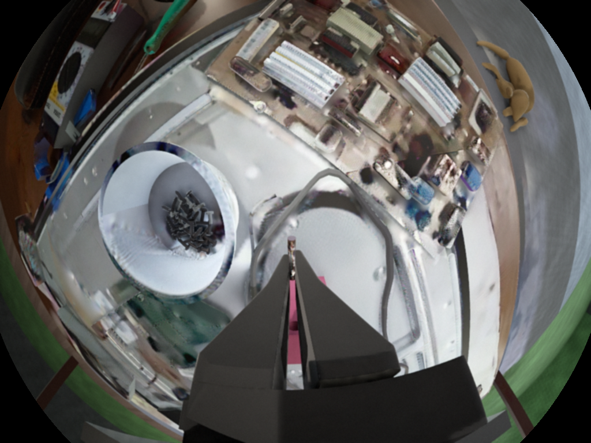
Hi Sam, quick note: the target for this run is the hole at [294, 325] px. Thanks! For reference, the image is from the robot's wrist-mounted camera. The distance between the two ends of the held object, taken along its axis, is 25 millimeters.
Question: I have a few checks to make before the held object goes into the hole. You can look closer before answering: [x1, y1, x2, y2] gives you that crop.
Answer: [230, 210, 380, 360]
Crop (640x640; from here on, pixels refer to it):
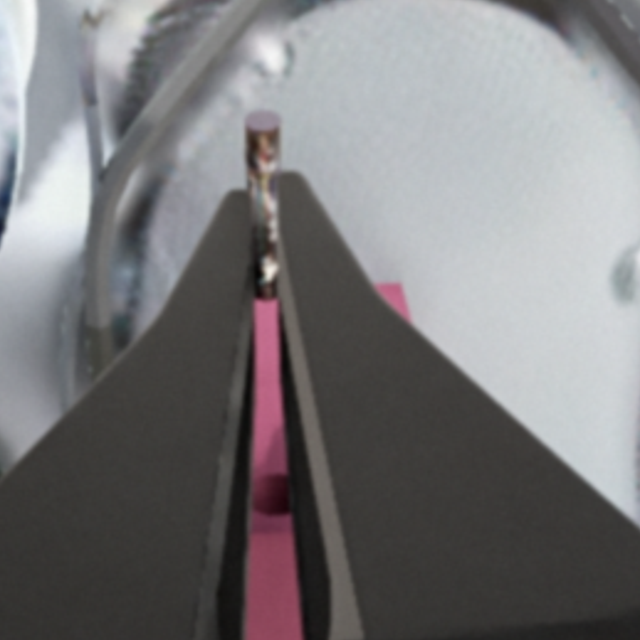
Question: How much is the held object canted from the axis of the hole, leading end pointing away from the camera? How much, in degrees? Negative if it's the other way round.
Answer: 9
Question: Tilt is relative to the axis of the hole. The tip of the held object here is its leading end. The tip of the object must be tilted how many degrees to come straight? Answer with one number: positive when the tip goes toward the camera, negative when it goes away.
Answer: +9°
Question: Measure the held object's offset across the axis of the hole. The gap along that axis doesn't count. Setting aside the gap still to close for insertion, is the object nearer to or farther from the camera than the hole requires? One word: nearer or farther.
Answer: farther
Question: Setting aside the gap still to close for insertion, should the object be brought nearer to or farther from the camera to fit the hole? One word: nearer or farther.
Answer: nearer
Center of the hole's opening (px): [275, 494]
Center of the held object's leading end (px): [266, 290]
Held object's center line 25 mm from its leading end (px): [258, 122]
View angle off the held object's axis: 51°
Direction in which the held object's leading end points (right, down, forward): [0.03, 0.91, 0.42]
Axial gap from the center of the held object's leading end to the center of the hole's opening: 28.6 mm
